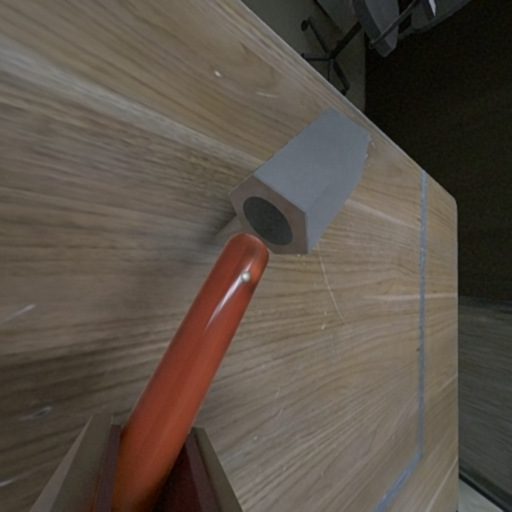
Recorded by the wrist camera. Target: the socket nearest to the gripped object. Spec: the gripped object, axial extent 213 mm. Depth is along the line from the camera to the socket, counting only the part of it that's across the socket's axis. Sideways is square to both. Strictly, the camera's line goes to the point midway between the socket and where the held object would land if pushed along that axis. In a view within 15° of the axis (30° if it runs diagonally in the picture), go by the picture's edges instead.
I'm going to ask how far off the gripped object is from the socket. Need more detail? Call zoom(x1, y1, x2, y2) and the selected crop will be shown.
zoom(110, 140, 320, 350)
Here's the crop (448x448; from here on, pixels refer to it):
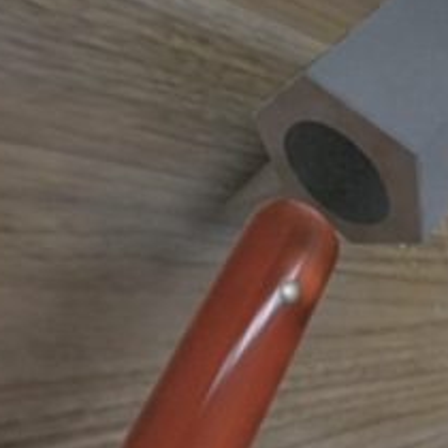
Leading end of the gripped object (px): (307, 211)
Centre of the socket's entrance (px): (333, 177)
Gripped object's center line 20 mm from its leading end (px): (248, 328)
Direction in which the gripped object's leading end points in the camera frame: [0.40, -0.83, 0.38]
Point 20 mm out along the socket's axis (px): (248, 271)
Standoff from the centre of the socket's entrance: 6.2 mm
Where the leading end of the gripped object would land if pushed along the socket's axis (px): (331, 186)
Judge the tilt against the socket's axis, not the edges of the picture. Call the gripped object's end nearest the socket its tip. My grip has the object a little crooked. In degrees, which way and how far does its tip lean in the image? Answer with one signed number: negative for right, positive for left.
13.6°
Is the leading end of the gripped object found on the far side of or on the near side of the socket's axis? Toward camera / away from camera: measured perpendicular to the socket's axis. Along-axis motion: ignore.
Far side
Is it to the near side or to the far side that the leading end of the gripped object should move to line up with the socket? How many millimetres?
2.4 mm to the near side
